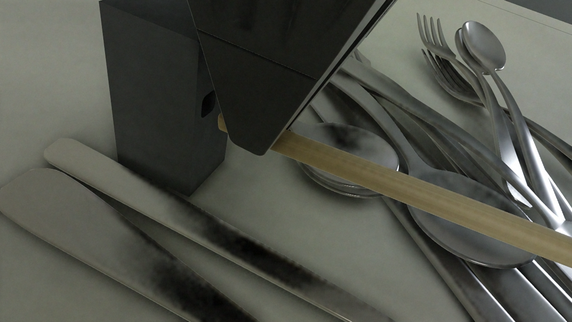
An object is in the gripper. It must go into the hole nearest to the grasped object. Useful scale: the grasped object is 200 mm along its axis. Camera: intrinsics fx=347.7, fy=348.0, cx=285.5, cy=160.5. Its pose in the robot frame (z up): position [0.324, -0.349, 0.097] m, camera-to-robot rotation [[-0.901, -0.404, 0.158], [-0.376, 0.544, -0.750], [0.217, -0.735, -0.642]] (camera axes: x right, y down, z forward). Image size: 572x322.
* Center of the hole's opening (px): [208, 103]
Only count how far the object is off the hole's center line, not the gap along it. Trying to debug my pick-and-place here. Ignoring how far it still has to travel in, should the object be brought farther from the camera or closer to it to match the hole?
Farther
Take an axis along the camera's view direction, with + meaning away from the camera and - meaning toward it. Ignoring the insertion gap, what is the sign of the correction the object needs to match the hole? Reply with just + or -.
+
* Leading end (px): [222, 118]
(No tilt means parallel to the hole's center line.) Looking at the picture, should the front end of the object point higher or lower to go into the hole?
higher
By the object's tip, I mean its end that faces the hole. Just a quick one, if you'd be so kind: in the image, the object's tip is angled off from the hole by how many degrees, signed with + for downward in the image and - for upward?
+3°
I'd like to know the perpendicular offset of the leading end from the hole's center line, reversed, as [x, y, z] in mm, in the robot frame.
[0.0, -4.0, -0.2]
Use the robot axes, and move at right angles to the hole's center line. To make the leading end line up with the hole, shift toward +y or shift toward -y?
-y
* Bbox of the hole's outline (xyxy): [200, 87, 216, 120]
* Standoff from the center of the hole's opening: 7.2 mm
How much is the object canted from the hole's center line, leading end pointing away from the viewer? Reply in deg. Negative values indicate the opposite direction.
7
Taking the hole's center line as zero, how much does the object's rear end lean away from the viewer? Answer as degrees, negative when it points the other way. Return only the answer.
-7
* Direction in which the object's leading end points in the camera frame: [-0.89, -0.36, 0.29]
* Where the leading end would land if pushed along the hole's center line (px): [201, 108]
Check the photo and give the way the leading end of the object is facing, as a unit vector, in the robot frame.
[0.99, -0.07, -0.11]
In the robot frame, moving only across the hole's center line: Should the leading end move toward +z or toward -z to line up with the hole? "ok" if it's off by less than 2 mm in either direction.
ok
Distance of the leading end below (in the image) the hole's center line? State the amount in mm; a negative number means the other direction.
2.3
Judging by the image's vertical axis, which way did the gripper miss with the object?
Down
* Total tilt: 8°
